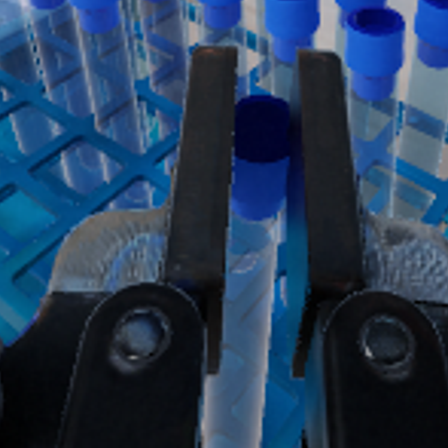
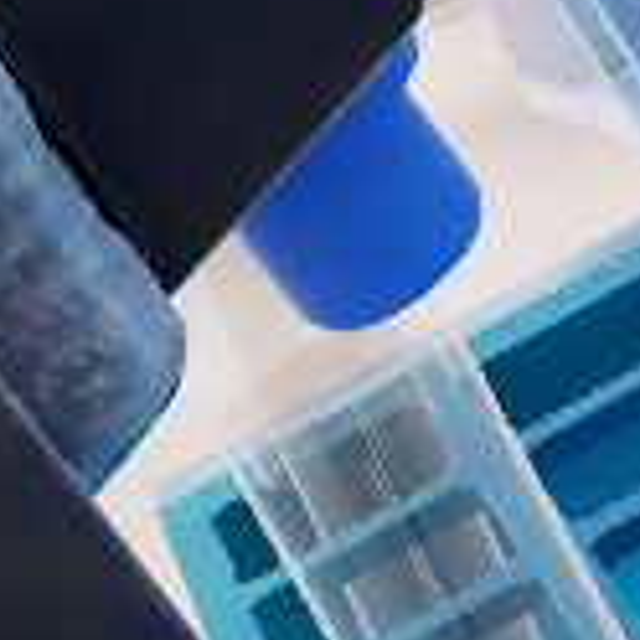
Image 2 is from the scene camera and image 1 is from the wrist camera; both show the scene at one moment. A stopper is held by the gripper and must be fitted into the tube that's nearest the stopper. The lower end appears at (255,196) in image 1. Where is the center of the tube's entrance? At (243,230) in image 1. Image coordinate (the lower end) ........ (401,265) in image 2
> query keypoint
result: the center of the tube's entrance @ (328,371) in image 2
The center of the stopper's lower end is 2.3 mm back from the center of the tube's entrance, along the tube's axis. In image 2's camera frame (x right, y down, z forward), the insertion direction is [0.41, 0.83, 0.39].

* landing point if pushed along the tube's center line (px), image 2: (425,308)
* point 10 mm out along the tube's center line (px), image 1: (245,184)
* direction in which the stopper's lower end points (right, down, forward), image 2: [0.50, 0.70, 0.51]
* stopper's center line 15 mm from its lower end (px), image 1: (260,142)
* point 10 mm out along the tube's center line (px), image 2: (219,178)
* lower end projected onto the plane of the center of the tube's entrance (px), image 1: (255,206)
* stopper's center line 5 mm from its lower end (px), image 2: (335,181)
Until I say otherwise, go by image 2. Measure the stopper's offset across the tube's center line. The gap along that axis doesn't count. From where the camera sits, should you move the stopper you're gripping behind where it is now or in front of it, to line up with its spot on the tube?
In front
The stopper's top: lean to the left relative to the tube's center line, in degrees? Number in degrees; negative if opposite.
+9
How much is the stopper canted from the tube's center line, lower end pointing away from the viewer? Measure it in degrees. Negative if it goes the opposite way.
+7
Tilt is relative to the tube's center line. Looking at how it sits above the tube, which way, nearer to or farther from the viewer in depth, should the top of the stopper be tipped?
Away from the viewer
